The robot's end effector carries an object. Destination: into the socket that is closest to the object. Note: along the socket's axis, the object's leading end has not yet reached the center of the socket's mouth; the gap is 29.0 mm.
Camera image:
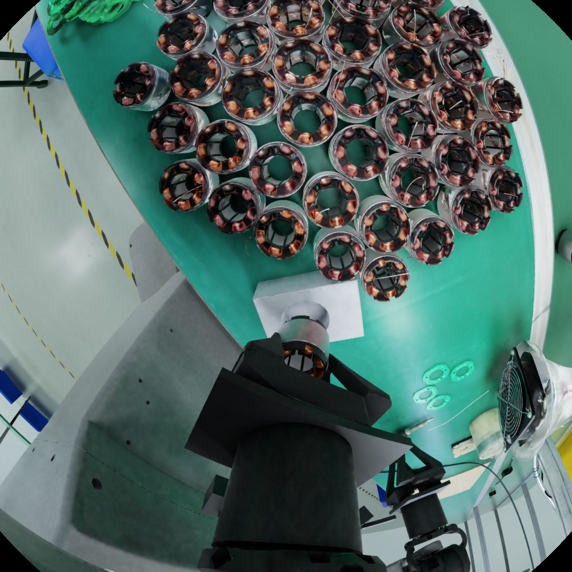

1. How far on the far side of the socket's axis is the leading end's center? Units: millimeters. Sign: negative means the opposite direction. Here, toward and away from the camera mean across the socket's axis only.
-6.4
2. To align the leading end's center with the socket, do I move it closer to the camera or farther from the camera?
Farther
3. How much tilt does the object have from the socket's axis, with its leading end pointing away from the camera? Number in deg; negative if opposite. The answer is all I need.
2
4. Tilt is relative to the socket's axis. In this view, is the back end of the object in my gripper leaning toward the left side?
Yes
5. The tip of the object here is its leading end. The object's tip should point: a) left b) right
a
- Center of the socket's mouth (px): (305, 320)
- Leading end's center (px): (303, 335)
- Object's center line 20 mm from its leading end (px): (301, 350)
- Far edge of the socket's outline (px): (304, 339)
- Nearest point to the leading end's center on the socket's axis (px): (305, 340)
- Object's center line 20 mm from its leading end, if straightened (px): (303, 351)
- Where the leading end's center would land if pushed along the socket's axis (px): (304, 315)
